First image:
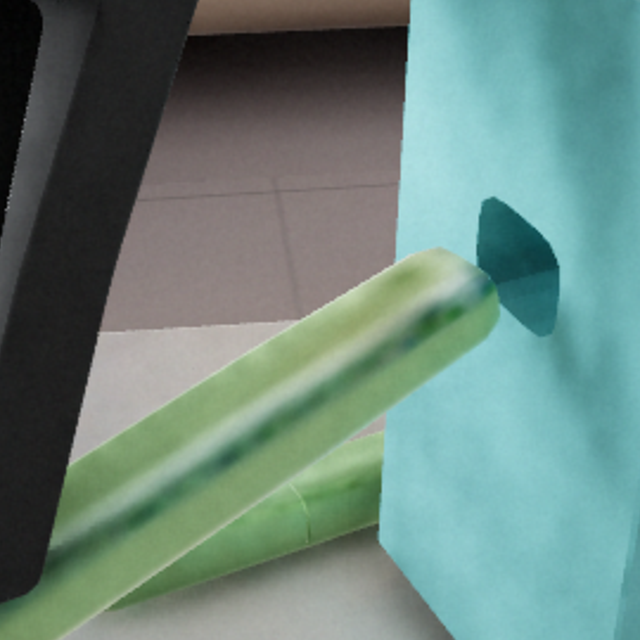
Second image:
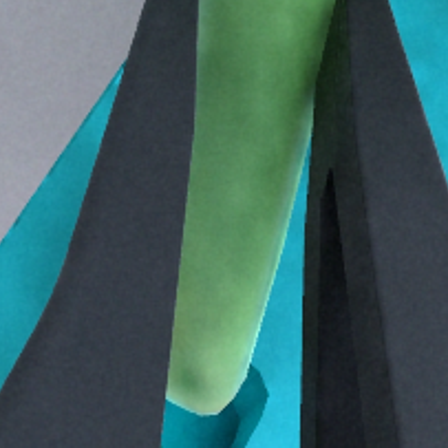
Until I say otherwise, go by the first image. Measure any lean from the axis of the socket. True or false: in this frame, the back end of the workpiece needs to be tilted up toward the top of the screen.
True
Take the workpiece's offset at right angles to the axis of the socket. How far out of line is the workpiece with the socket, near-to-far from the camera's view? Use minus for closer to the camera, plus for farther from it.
-1.5 mm
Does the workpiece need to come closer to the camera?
No.
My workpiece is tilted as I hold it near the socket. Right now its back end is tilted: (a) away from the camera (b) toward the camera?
b
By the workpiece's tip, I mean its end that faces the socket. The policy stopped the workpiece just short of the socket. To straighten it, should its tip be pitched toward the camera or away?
Its tip should be pitched toward the camera.
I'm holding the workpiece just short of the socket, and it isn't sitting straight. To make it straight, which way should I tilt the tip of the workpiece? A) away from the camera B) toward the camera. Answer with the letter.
B
